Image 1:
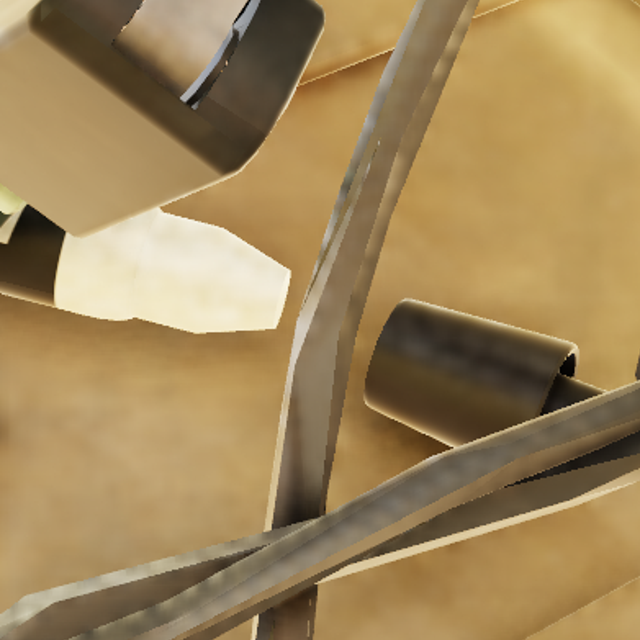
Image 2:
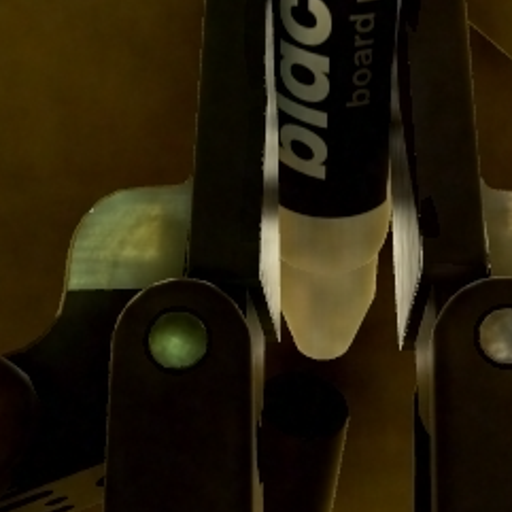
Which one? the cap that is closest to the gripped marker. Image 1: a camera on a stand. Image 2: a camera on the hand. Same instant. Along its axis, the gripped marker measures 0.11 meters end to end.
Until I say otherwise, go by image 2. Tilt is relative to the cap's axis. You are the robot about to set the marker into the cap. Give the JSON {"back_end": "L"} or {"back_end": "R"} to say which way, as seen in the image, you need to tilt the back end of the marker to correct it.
{"back_end": "R"}
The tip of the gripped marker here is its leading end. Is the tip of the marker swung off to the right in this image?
Yes.
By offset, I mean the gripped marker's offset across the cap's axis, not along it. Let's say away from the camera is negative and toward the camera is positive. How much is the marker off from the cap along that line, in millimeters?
+2.3 mm
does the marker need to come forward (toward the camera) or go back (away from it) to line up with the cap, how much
back, 2.3 mm
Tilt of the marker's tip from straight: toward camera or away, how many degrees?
Away, 4°
